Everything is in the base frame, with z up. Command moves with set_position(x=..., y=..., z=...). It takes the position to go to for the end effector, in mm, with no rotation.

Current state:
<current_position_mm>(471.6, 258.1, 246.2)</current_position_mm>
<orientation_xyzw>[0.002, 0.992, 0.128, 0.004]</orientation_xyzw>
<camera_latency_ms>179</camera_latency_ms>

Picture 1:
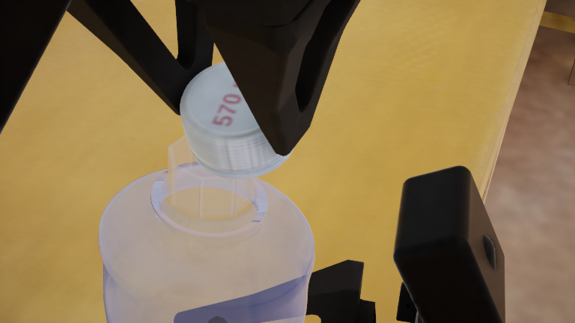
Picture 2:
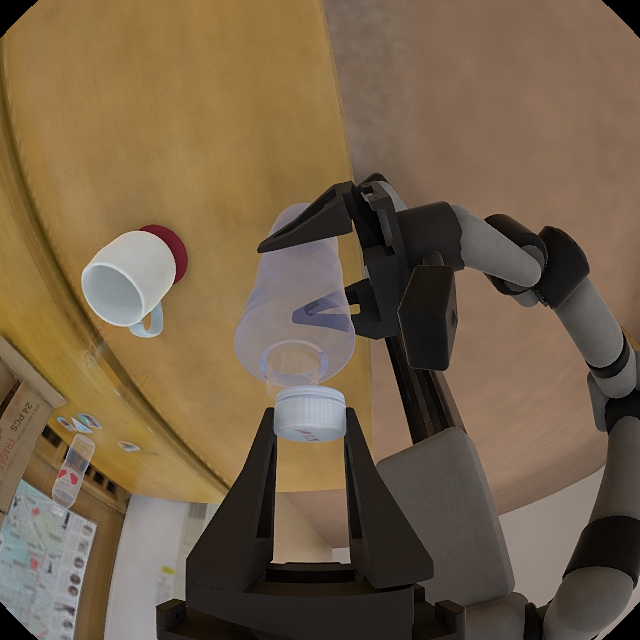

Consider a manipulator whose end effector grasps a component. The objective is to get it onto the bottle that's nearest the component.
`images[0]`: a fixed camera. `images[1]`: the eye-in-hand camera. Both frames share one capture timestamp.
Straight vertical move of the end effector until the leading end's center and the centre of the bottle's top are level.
set_position(x=471.6, y=258.1, z=238.8)
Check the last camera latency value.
179 ms
